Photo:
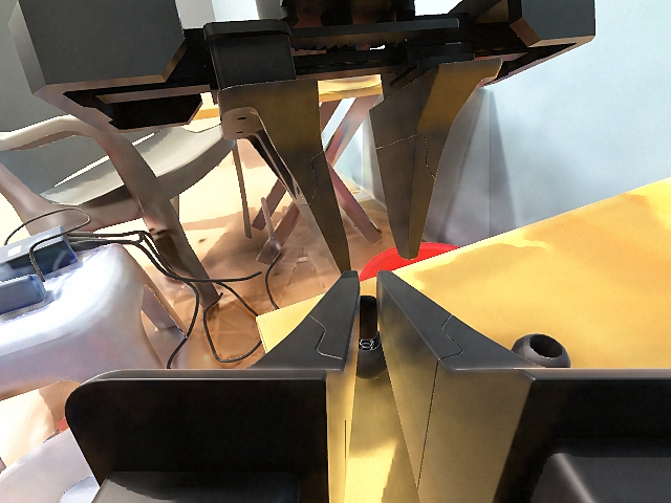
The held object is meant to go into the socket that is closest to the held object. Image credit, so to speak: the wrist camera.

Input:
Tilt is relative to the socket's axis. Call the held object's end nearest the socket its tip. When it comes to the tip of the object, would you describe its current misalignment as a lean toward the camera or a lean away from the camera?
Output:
Toward

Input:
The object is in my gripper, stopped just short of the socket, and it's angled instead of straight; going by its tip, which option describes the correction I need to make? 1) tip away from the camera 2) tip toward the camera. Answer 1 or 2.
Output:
1

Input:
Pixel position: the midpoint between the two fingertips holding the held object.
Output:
(364, 285)

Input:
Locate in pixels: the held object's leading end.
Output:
(366, 334)

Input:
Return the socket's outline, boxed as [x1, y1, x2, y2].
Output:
[353, 329, 379, 349]

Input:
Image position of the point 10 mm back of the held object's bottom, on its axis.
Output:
(366, 306)

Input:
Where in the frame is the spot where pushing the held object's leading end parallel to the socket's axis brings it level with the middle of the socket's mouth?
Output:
(366, 343)

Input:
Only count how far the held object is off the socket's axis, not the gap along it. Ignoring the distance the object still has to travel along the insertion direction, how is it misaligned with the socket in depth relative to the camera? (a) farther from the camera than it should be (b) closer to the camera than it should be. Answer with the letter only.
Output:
b

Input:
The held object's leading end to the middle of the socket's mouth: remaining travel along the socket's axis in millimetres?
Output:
4.5 mm

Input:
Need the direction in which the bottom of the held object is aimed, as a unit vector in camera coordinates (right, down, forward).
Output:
[0.01, 0.98, 0.21]

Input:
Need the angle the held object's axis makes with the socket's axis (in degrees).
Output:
23
